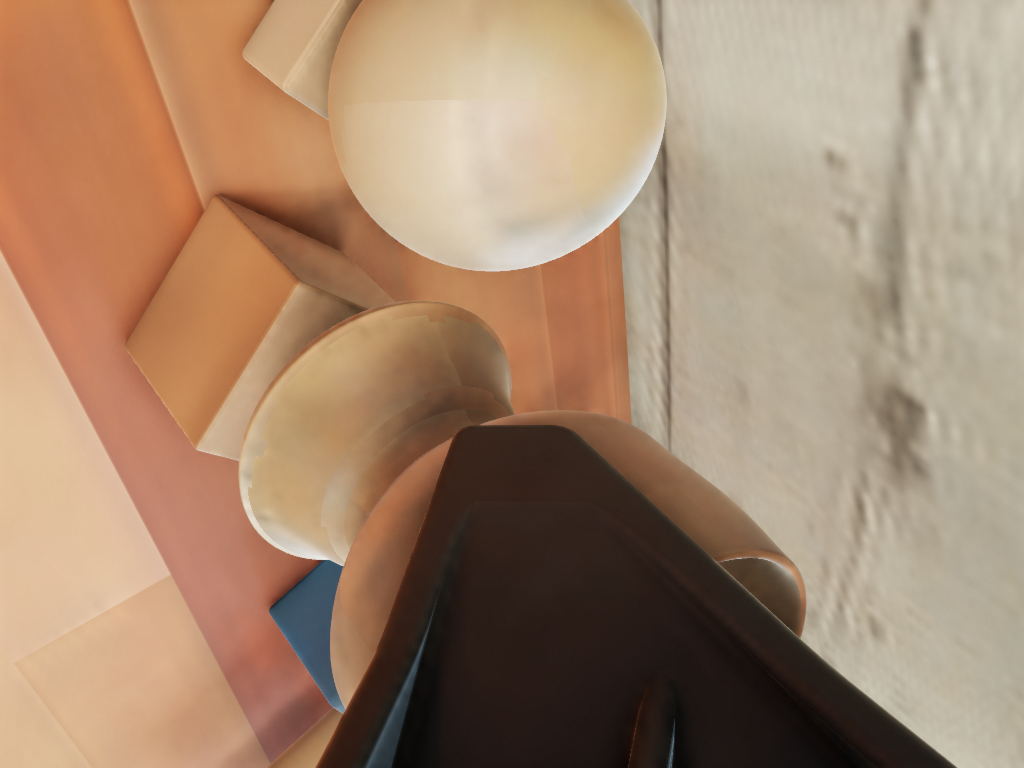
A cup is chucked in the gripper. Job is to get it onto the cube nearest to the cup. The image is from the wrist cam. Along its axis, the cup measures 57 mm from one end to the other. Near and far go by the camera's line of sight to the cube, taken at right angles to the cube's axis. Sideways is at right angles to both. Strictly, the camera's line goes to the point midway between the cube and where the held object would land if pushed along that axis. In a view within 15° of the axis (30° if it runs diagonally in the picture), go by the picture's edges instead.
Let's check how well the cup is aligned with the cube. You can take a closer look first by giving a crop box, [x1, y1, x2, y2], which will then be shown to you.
[20, 40, 590, 610]
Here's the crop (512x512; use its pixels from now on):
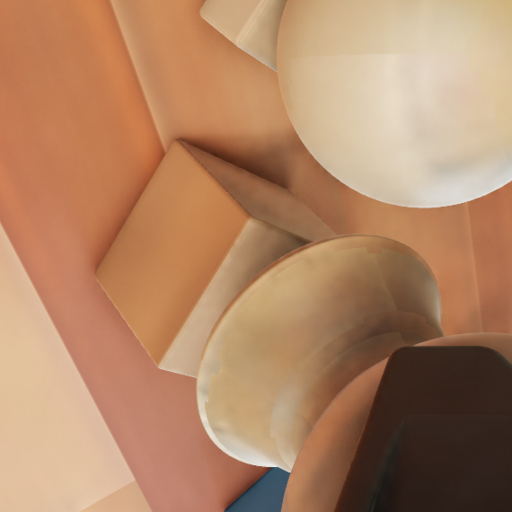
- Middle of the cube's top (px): [269, 316]
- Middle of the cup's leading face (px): [320, 348]
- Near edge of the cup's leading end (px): [252, 271]
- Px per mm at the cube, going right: 6.0
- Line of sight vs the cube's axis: 44 deg
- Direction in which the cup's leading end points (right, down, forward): [-0.56, -0.53, 0.64]
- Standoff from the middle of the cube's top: 18 mm
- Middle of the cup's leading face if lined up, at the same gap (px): [323, 379]
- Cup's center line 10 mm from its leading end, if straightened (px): [353, 386]
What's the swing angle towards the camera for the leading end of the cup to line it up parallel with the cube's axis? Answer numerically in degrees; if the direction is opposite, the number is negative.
0
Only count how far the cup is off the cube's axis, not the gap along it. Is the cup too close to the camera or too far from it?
Too close
